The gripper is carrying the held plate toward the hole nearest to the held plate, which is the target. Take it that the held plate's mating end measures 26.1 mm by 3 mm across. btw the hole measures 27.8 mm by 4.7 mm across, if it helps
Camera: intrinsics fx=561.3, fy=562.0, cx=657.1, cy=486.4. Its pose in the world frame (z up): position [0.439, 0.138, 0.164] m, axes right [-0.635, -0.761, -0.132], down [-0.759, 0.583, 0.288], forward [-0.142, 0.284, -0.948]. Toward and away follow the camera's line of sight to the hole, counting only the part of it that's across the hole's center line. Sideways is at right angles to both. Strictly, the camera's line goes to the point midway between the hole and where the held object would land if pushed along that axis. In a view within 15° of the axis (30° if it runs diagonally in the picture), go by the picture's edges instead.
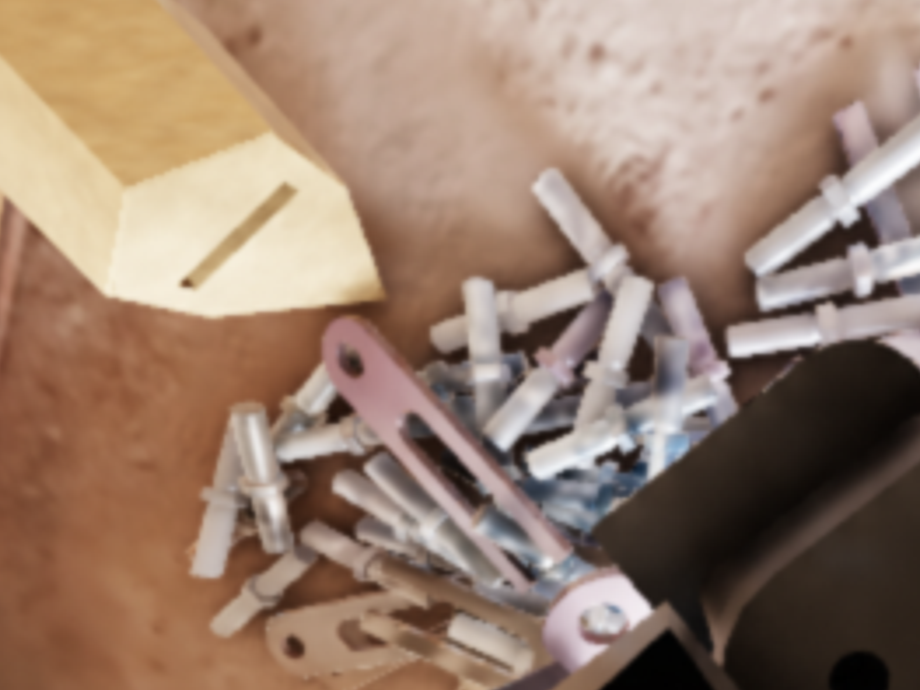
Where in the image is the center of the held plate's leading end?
x=568, y=587
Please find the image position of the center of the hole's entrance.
x=239, y=237
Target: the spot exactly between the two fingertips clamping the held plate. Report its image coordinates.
x=641, y=625
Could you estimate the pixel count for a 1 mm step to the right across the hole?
5.6
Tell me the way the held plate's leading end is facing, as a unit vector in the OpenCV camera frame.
[-0.61, -0.70, -0.38]
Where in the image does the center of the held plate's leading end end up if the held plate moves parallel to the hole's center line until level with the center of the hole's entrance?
x=204, y=195
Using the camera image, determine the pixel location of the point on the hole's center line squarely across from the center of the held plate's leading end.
x=559, y=581
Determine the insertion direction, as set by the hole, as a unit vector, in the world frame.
[1.00, 0.02, 0.00]
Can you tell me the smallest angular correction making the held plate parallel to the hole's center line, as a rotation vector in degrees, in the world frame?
[0, 14, 4]
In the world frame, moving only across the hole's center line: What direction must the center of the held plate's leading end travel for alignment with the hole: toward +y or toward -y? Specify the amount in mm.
+y, 7.3 mm
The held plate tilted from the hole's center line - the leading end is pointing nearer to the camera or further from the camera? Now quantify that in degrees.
Nearer, 14°
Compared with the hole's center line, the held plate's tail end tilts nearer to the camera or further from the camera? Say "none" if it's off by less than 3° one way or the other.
Further
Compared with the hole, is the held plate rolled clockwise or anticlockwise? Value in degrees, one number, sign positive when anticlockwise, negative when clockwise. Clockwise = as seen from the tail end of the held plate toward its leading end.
9
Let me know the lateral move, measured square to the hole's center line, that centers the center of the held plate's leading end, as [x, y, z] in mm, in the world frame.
[-0.2, 7.3, -11.3]
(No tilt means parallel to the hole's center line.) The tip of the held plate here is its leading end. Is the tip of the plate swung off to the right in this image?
No.
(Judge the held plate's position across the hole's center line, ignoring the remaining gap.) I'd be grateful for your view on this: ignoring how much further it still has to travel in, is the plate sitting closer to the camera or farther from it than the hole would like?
closer
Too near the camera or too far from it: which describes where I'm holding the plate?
Too near the camera.
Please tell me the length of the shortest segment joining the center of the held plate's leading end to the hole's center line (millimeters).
13.5 mm
